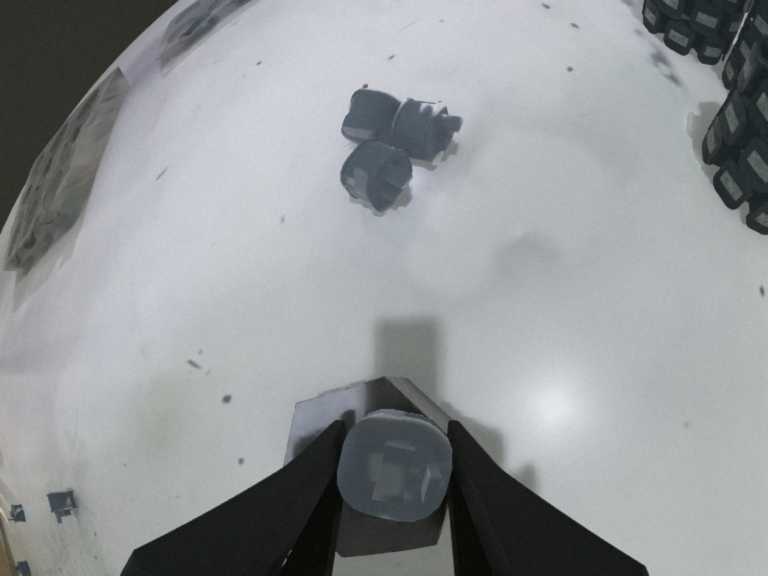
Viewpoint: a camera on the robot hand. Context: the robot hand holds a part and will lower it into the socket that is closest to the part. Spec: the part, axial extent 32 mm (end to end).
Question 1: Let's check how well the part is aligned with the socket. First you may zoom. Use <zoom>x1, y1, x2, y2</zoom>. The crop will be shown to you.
<zoom>260, 280, 550, 570</zoom>
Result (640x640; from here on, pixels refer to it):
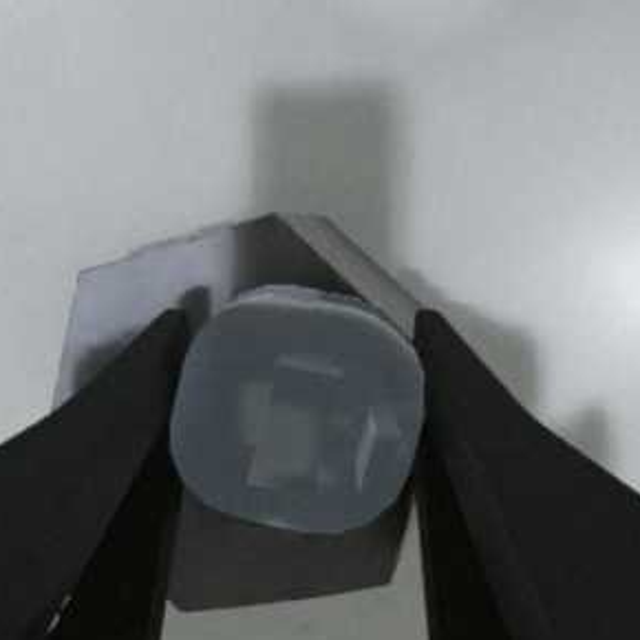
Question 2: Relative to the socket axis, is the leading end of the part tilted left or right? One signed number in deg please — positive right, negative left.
-13.4
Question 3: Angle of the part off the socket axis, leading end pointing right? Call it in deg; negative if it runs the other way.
-13.4
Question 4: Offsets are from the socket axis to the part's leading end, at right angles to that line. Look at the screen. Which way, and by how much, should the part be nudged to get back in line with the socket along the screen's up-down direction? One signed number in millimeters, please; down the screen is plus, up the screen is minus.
+10.3 mm
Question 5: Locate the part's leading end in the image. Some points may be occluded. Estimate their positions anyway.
[302, 388]
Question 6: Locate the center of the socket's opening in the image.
[223, 430]
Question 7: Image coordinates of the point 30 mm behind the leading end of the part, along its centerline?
[292, 443]
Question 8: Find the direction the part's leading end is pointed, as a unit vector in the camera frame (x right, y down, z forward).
[0.07, 0.25, 0.96]
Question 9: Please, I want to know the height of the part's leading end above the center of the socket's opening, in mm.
8.3 mm
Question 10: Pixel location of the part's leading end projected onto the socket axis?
[204, 442]
